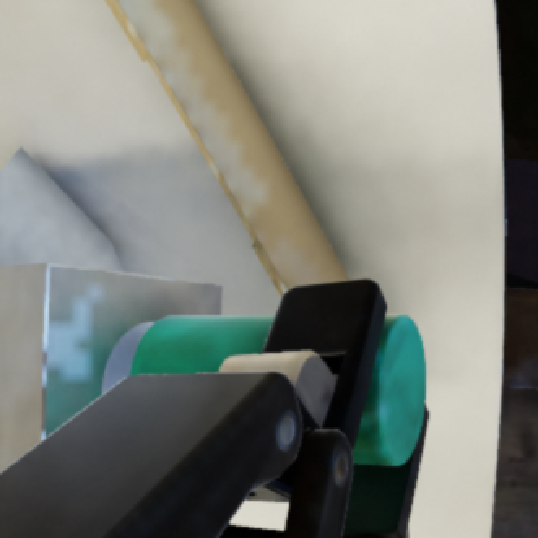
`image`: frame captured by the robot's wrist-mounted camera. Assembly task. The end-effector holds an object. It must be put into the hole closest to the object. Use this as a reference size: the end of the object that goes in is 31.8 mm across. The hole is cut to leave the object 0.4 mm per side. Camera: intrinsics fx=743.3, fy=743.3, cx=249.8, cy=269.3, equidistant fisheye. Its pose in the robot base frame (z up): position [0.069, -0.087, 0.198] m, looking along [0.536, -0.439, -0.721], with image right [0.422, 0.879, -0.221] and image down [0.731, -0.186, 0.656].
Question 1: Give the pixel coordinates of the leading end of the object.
(169, 380)
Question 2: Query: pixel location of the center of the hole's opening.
(150, 387)
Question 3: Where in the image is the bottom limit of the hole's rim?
(144, 452)
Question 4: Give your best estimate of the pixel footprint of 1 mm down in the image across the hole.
4.0
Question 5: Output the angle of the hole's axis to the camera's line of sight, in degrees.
46°
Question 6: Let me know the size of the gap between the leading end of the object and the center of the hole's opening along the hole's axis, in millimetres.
6.5 mm
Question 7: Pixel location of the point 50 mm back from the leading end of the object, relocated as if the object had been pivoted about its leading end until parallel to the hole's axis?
(352, 393)
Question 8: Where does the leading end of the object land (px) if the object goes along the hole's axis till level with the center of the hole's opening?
(150, 378)
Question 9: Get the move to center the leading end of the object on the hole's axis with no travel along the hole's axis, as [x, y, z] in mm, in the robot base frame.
[1.5, -0.4, 1.6]
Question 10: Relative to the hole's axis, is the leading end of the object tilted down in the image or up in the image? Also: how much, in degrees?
down, 1°
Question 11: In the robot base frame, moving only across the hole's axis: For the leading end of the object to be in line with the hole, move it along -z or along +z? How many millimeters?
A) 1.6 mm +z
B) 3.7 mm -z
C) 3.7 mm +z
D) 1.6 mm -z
A
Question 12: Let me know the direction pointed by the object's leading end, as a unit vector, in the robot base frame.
[-0.07, -0.99, -0.15]
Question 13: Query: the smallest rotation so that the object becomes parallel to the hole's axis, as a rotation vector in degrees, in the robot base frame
[4, -1, 4]
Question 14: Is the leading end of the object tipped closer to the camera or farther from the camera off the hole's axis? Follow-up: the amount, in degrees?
closer, 6°
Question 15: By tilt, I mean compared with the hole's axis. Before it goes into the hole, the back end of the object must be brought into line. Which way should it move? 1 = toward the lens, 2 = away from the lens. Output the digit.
1
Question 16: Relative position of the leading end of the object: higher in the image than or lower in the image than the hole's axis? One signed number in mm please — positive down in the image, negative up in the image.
-2.2
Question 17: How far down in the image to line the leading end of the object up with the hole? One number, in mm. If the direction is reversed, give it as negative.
2.2
